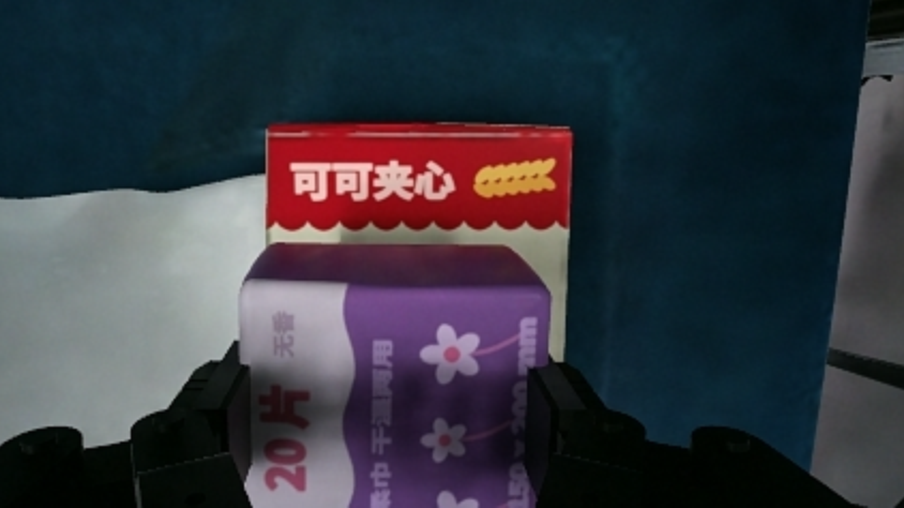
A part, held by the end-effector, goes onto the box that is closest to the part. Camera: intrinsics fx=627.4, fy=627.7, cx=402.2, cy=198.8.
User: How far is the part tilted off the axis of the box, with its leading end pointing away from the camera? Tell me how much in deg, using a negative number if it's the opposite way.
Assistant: 0.9
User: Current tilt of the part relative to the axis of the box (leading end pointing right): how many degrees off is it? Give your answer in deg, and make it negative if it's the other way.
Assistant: 1.3
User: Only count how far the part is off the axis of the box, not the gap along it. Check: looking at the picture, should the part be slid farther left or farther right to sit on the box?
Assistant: Farther right
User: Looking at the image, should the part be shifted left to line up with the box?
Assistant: No
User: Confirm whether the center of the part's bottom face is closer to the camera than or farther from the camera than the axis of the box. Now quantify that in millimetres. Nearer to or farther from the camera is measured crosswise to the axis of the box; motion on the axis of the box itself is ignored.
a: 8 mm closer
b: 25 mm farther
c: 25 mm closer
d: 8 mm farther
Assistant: a
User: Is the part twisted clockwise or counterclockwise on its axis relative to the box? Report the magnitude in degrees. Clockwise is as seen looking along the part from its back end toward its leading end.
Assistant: clockwise, 0.2 degrees
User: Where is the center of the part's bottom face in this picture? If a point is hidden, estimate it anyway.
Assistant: x=385, y=373
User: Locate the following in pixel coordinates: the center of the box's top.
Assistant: x=418, y=355
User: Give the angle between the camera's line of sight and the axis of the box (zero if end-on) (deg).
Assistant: 22.9 degrees
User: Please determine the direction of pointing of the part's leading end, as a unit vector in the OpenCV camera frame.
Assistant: [-0.02, -0.14, 0.99]
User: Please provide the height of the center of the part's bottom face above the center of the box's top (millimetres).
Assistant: 30 mm
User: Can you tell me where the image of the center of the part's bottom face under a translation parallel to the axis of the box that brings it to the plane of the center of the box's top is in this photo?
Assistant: x=383, y=335
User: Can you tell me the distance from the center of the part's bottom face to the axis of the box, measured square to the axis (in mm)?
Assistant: 13 mm
